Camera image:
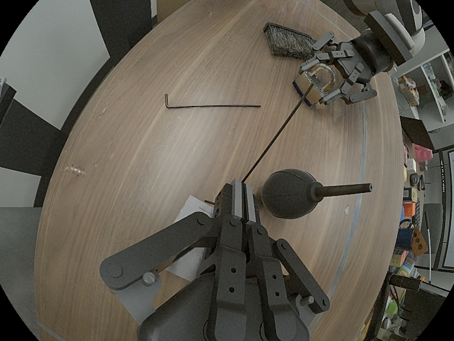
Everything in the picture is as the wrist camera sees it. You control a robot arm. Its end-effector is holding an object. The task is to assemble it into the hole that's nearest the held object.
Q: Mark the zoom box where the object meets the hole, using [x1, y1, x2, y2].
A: [180, 130, 280, 230]
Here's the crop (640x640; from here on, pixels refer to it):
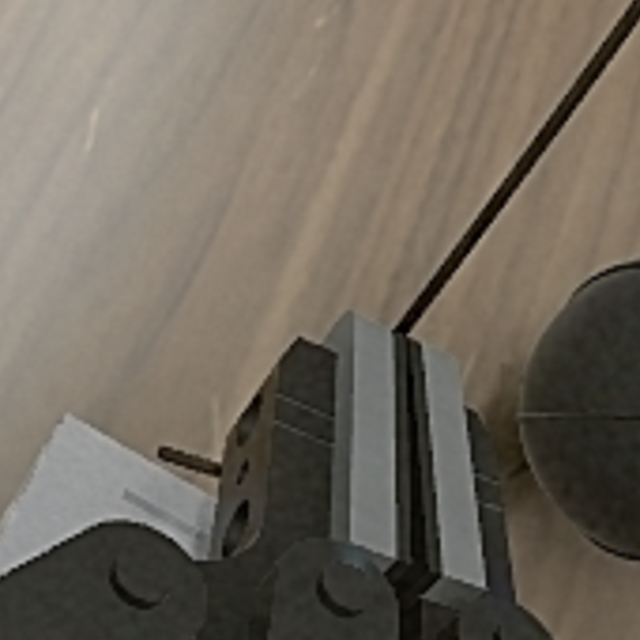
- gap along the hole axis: 8.0 mm
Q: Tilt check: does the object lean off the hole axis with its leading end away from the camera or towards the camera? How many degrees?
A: 14 degrees away
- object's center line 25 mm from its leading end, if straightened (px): [319, 333]
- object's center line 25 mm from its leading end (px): [307, 352]
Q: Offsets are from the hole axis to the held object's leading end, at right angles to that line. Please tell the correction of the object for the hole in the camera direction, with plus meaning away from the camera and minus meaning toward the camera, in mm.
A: -2.4 mm
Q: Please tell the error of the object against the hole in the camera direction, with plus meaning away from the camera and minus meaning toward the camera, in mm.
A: +2.4 mm
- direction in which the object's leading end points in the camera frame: [-0.47, 0.71, 0.52]
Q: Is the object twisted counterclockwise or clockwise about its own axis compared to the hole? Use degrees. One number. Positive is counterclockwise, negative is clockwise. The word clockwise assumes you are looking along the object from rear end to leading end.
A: 16
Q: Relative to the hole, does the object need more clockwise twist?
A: Yes.
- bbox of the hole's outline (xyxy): [121, 488, 250, 568]
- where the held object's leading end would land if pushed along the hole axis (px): [189, 519]
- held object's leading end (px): [218, 477]
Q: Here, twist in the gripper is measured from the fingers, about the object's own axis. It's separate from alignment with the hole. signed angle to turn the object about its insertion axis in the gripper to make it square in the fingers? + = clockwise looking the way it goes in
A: +8°
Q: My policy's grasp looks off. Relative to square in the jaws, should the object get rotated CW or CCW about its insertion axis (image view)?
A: CW
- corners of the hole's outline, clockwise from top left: [124, 488], [250, 557], [248, 568], [121, 497]
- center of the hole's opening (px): [186, 528]
